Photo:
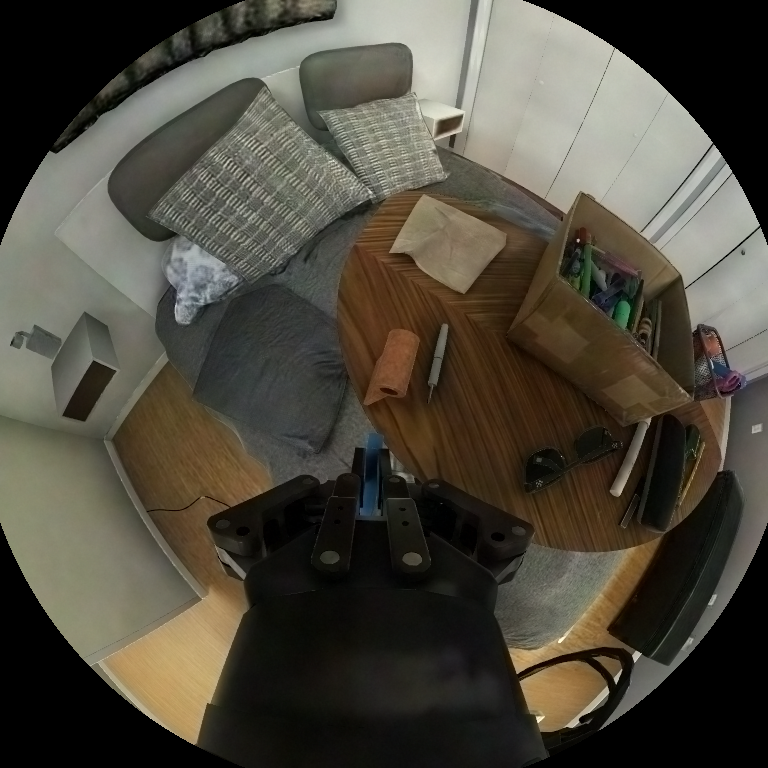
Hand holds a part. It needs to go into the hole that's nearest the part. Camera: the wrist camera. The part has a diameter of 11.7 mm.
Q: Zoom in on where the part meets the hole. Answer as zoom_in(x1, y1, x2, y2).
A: zoom_in(290, 330, 450, 490)
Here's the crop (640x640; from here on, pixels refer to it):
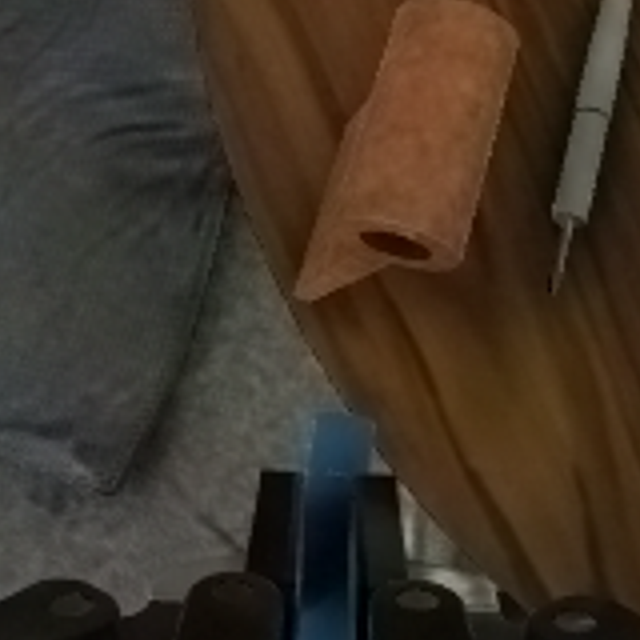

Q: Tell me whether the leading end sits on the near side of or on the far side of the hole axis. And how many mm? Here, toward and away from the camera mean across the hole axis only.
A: Can't tell exactly from this view: probably between 9.0 mm to the near side and 2.0 mm to the far side. I'd look again from closer, or from another side.

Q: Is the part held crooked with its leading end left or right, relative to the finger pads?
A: right

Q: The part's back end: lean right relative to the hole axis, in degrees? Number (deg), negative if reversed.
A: +9

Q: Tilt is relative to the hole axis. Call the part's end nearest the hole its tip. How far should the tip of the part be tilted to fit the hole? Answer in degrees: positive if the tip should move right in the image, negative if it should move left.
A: +9°

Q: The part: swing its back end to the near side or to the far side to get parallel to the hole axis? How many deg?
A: 5° to the far side
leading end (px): (344, 419)
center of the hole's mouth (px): (395, 245)
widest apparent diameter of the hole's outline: 76 px
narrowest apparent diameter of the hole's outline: 22 px
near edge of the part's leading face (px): (346, 413)
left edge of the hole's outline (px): (359, 235)
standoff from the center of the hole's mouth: 31.9 mm
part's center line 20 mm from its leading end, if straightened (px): (311, 532)
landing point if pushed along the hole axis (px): (395, 245)
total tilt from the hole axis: 10°
